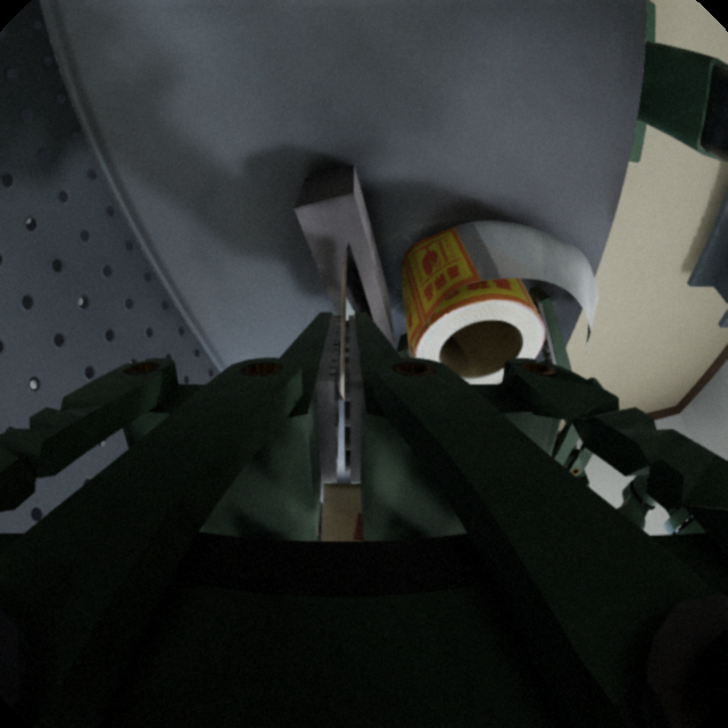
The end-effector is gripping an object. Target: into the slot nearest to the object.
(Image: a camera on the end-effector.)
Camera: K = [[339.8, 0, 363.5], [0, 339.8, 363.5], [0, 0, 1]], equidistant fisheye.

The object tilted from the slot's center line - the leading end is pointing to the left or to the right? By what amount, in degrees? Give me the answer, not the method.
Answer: 0 deg
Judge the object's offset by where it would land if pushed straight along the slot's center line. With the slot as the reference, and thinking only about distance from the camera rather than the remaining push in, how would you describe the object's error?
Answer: Closer to the camera than the target
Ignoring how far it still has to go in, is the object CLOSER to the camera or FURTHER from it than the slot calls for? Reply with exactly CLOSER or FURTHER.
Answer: CLOSER
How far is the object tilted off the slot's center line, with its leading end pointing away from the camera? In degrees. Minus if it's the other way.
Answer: -6
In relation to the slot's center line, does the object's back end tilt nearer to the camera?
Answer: no
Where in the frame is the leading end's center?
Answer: (354, 295)
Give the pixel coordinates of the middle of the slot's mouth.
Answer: (354, 294)
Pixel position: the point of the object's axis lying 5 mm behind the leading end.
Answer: (354, 304)
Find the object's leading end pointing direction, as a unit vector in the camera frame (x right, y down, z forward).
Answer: [-0.03, -0.84, 0.54]
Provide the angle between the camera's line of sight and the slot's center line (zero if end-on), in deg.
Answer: 39
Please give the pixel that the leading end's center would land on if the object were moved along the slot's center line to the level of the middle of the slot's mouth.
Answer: (354, 291)
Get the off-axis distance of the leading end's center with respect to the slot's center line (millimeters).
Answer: 1.7
